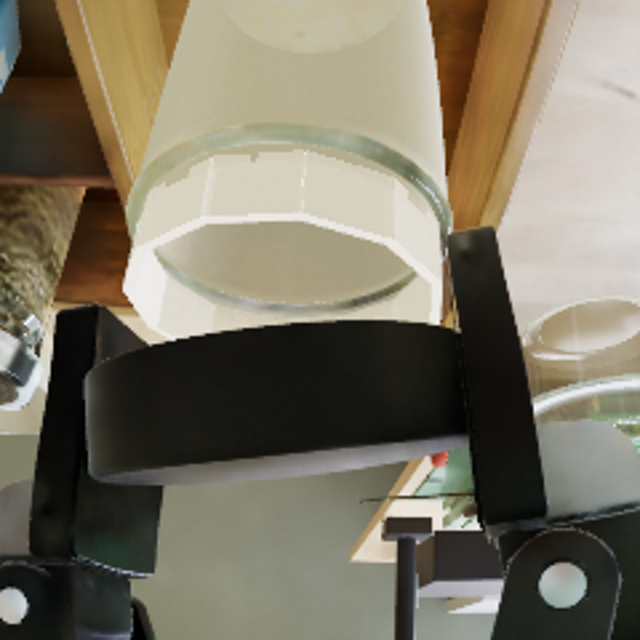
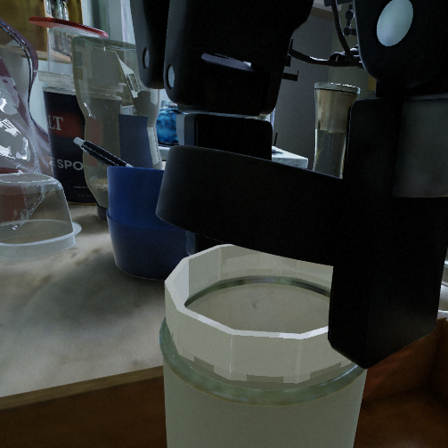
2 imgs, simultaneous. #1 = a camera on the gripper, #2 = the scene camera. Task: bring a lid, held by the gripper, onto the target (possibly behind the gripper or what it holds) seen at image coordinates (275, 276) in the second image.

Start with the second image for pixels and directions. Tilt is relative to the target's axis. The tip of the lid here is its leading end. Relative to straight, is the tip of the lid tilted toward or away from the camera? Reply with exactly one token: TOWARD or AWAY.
TOWARD

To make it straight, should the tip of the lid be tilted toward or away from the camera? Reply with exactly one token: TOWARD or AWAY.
AWAY

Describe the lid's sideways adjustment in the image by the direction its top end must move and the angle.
Left, 8°

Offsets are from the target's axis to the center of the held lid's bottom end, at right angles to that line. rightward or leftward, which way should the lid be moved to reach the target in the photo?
leftward

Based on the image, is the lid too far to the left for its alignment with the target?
No

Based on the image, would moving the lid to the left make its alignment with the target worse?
No
